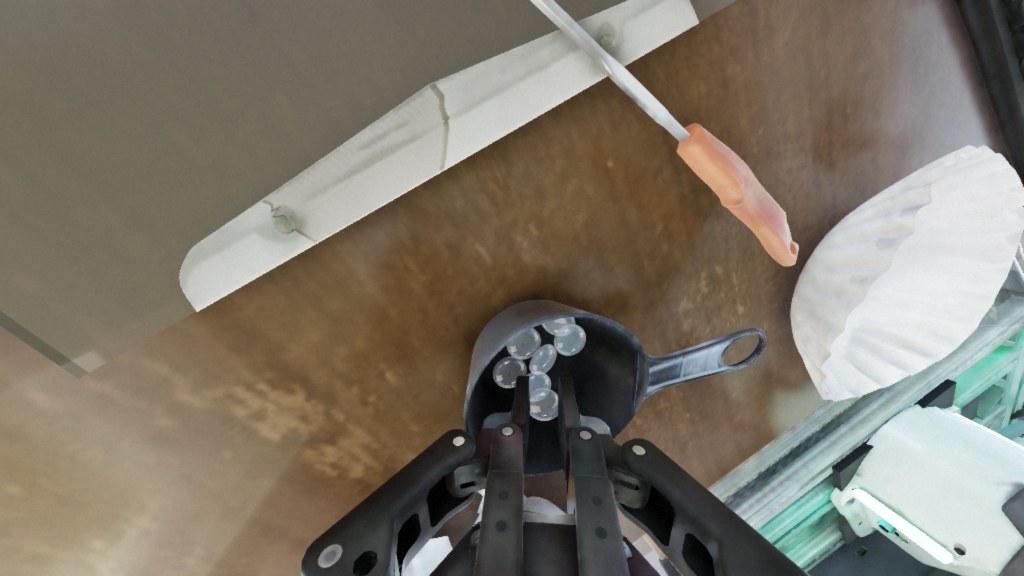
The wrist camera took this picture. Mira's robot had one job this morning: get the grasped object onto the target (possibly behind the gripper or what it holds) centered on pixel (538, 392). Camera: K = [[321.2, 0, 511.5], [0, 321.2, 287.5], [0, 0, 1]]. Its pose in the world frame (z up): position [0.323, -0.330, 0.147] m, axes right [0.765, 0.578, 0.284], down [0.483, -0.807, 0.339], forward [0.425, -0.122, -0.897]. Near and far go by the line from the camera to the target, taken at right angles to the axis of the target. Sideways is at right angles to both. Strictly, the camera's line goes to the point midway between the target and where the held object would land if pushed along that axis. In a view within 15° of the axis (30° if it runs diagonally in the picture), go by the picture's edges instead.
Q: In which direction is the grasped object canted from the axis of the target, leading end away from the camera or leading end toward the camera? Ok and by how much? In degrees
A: Away, 11 deg

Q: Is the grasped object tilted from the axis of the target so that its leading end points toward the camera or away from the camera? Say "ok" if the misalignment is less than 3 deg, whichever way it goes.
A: Away

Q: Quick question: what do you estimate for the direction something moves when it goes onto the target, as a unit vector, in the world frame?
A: [0.00, 0.00, -1.00]

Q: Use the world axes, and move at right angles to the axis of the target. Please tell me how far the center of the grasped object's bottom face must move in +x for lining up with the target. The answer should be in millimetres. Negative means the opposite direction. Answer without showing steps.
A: 0.0

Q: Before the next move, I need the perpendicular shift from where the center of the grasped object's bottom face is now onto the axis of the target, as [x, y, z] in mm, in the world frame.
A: [0.0, -0.1, 0.0]

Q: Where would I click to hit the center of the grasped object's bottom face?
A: (543, 400)

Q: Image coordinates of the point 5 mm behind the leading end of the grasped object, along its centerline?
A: (543, 406)

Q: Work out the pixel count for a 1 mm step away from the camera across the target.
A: 1.3

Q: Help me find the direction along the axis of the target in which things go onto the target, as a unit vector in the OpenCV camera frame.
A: [-0.28, -0.34, 0.90]

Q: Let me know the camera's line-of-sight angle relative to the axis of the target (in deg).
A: 44 deg

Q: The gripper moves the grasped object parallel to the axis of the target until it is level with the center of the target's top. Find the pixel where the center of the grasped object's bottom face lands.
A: (538, 392)

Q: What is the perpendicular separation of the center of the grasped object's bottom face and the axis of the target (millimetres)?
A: 0.1 mm
